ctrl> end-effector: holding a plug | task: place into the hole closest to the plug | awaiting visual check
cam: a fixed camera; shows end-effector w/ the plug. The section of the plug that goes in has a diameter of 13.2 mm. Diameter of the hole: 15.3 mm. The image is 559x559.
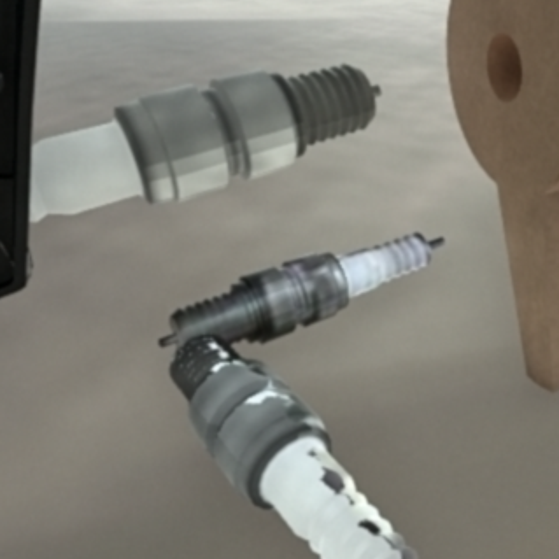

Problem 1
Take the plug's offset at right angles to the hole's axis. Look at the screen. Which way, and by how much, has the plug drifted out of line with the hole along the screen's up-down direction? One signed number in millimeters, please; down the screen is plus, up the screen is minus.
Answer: +1.6 mm
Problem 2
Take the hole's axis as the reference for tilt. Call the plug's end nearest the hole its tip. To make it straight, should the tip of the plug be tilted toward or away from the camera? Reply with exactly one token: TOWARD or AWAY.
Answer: TOWARD
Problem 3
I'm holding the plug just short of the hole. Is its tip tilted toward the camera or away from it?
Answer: Away from the camera.
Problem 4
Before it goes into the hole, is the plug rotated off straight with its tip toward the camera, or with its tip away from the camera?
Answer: It's rotated with its tip away from the camera.
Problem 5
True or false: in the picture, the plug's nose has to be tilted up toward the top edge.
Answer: False
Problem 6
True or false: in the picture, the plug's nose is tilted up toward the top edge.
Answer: True
